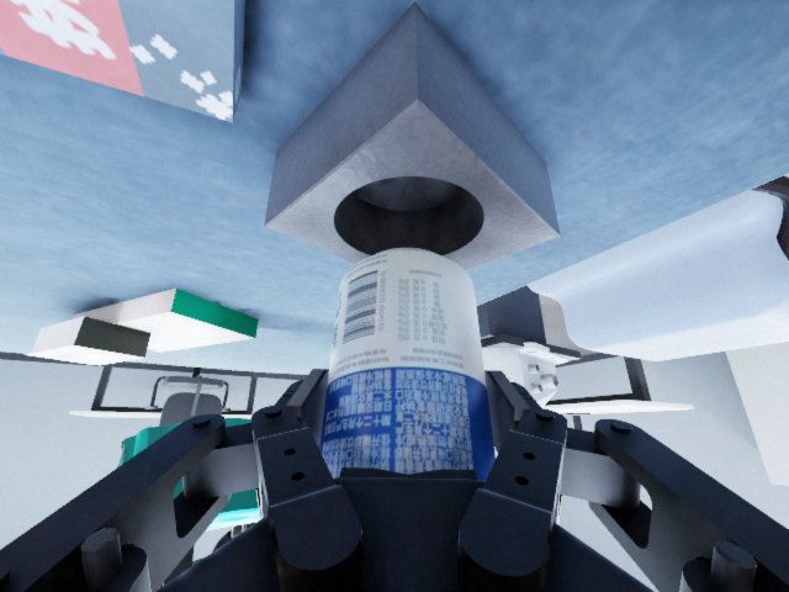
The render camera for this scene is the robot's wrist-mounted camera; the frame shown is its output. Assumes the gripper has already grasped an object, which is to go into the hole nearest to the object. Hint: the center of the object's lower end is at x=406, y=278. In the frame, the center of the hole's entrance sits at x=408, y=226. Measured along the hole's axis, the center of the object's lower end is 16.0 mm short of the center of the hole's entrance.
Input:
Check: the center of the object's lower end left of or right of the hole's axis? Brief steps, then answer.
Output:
Leading end at x=406, y=278, hole at x=408, y=226
Gap along the axis ≈ 16.0 mm
Pushed straight in, it lands at x=405, y=250
Its miss has a component of 2.8 px left
Scale that way ≈ 2.07 px/mm
Offset = 2.8 / 2.07 = 1.4 mm
So: Left
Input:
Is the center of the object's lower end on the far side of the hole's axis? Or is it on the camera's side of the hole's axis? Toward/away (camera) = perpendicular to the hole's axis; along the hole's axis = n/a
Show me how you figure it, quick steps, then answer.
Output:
Leading end at x=406, y=278, hole at x=408, y=226
Gap along the axis ≈ 16.0 mm
Pushed straight in, it lands at x=405, y=250
Its miss has a component of 23.2 px away from the camera
Scale that way ≈ 1.07 px/mm
Offset = 23.2 / 1.07 = 21.7 mm
So: Far side
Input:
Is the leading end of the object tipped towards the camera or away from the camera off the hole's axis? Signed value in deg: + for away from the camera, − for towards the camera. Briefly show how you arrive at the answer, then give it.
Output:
If it were straight, the object would be seen about 66° from end-on
It's seen about 55° from end-on
Its rear end leans 66 - 55 = 11° towards the camera, so its leading end points away from the camera
So: 11
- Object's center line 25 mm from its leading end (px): x=406, y=323
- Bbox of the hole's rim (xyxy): [334, 176, 484, 260]
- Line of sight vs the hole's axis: 57 deg
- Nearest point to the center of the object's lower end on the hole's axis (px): x=408, y=258
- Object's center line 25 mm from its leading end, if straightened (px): x=406, y=327
